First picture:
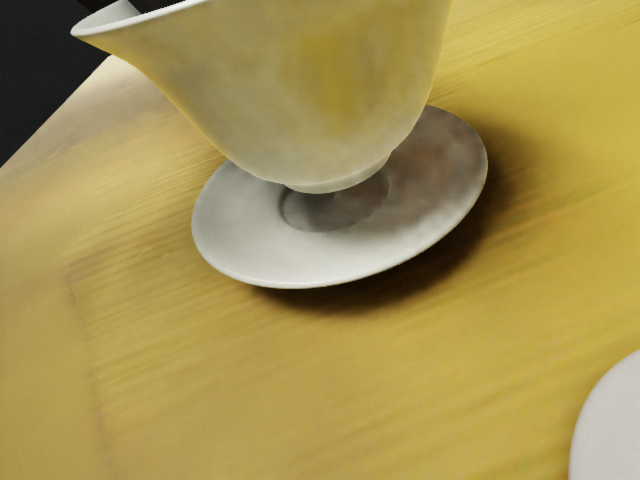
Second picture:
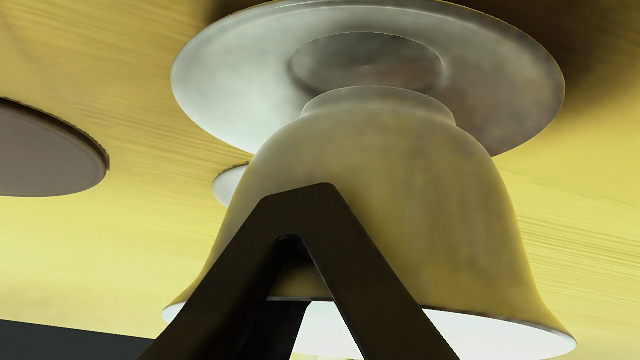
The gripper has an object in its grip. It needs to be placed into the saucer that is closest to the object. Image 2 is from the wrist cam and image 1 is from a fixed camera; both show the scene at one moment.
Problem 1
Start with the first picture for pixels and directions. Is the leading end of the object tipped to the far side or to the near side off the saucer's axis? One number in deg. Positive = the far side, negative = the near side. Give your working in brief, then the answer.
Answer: If it were straight, the object would be seen about 60° from end-on
It's seen about 59° from end-on
Its back end leans 60 - 59 = 1° to the near side, so its leading end points to the far side
So: 1
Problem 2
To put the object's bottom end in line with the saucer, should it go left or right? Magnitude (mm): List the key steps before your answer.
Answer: Leading end at (333, 156), saucer at (327, 168)
Gap along the axis ≈ 2.6 mm
Pushed straight in, it lands at (335, 163)
Its miss has a component of 9.3 px right
Scale that way ≈ 3.15 px/mm
Offset = 9.3 / 3.15 = 3.0 mm
So: left, 3.0 mm
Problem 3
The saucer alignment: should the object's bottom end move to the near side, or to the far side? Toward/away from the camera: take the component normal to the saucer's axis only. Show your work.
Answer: The first picture: leading end at (333, 156), saucer at (327, 168)
The second picture: leading end at (377, 118), saucer at (364, 106)
Let g be the gap along the axis, d the offset away from the first picture's camera, and s the offset to the right in the first picture
s ≈ 3.0 mm
In the first picture it looks 3.0 mm out along the axis: 0.85 g + 0.52 d - 0.01 s = 3.0
In the second picture it looks 2.7 mm out along the axis: 0.9 g - 0.34 d + 0.27 s = 2.7
Solving: g = 2.7 mm, d = 1.5 mm
So: near side
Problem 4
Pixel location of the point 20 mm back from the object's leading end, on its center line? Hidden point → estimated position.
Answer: (316, 95)
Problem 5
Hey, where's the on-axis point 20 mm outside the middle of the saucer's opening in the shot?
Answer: (309, 108)
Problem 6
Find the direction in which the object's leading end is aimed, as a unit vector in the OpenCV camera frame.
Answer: [0.26, 0.67, 0.69]
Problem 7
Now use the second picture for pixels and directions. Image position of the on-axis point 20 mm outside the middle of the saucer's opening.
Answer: (360, 185)
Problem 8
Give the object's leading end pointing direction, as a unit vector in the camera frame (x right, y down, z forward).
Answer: [0.08, -0.94, 0.32]
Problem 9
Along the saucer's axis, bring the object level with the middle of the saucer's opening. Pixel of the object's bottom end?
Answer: (377, 108)
